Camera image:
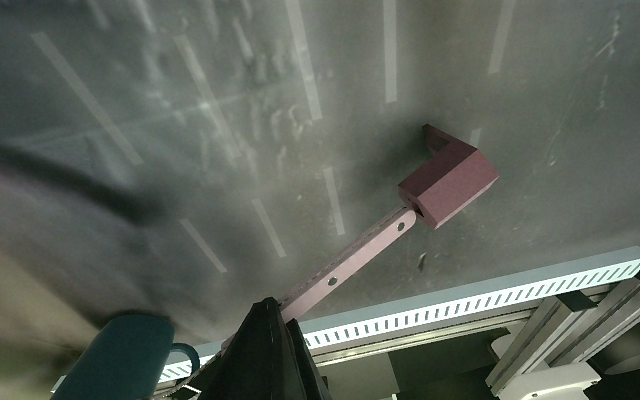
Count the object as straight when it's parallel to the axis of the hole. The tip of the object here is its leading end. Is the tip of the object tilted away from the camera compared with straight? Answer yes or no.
yes
